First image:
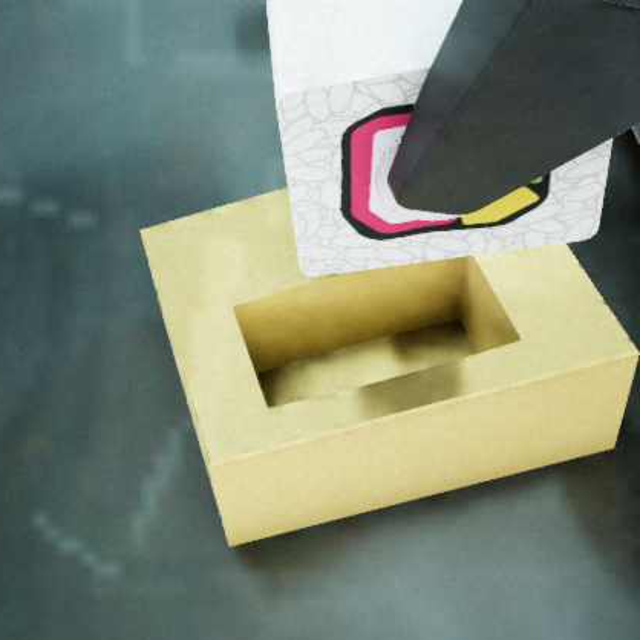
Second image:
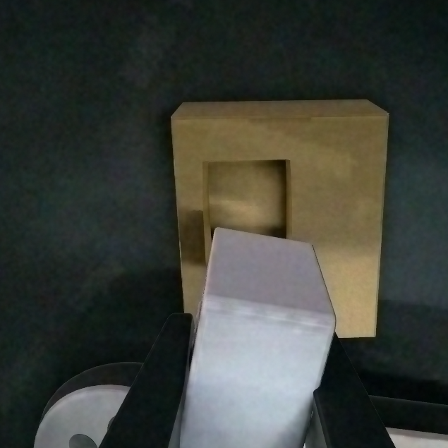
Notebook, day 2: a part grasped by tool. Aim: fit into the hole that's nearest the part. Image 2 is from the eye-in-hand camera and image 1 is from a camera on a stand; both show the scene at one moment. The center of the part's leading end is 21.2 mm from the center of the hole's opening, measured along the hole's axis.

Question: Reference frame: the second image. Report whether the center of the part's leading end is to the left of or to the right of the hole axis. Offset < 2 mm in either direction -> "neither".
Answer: neither
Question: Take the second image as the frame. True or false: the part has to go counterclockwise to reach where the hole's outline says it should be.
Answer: True.
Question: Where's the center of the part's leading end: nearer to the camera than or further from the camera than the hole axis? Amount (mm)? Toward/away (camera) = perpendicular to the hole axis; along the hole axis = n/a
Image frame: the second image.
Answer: further, 9 mm
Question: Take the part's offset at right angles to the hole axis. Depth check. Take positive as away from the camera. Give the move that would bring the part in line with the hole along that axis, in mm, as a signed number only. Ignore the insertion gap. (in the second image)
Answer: -9
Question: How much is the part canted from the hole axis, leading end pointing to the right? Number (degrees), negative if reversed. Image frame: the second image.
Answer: 0
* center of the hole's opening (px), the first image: (369, 322)
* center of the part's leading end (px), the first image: (432, 205)
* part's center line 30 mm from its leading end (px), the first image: (431, 15)
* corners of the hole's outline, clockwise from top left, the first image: (231, 304), (463, 239), (523, 342), (268, 411)
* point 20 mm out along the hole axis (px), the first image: (365, 228)
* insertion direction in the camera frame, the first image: [0.25, 0.61, 0.75]
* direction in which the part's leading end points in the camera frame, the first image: [0.27, 0.60, 0.75]
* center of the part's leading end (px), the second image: (247, 310)
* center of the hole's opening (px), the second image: (248, 232)
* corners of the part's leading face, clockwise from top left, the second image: (215, 224), (311, 240), (276, 387), (187, 374)
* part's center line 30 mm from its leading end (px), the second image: (248, 408)
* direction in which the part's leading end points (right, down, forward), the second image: [-0.05, -0.28, 0.96]
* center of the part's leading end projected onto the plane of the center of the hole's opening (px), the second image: (247, 265)
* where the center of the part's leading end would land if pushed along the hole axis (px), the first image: (430, 308)
